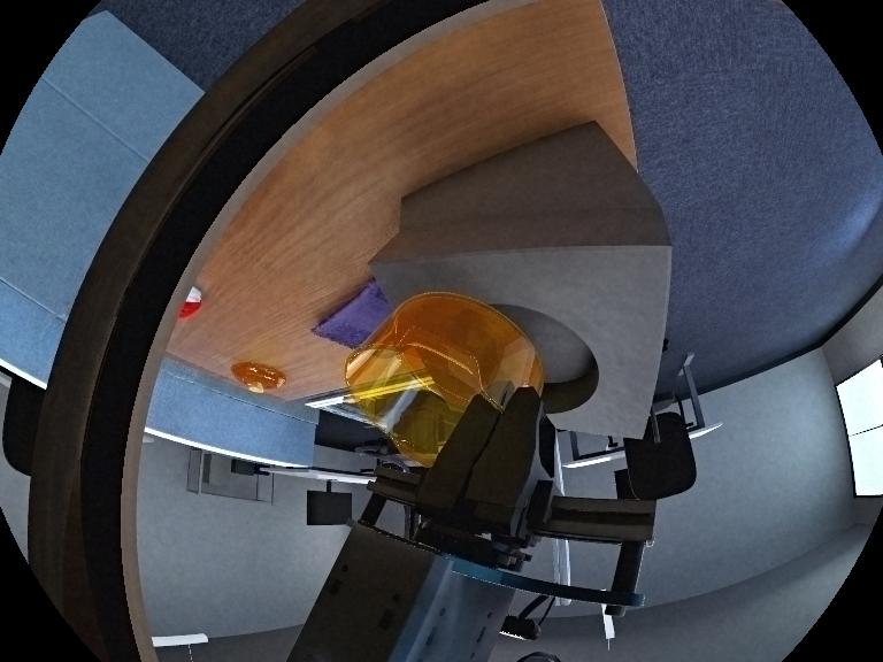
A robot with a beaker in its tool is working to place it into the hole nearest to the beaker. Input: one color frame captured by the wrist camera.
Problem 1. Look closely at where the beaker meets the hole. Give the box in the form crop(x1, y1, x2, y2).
crop(270, 110, 660, 500)
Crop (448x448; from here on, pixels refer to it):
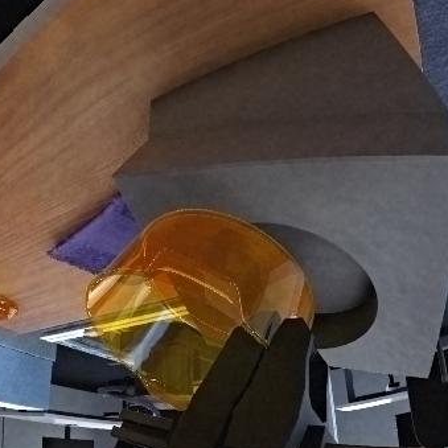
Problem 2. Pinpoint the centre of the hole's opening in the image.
(283, 296)
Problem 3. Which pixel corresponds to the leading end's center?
(222, 287)
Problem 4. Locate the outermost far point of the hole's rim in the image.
(260, 336)
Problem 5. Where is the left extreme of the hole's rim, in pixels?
(198, 258)
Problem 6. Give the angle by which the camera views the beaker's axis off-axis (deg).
52 degrees
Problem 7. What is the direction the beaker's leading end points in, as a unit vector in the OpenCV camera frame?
[0.45, -0.62, 0.64]
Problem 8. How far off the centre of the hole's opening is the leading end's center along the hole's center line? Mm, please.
10.7 mm
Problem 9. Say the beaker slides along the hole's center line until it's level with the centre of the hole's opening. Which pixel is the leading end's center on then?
(231, 269)
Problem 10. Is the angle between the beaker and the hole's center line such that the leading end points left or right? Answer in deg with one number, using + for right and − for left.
2
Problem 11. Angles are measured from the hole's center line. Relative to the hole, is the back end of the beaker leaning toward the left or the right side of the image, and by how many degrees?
Toward the left side, 2 degrees
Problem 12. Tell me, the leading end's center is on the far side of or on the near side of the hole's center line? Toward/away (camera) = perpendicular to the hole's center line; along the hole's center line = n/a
near side
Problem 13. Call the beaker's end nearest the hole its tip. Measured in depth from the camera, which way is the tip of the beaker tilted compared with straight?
Away from the camera
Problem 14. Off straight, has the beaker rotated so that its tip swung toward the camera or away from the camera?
Away from the camera
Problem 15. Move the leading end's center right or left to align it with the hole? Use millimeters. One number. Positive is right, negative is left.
25.7
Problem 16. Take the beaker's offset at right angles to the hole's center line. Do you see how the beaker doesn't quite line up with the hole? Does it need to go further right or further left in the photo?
It needs to go further right.
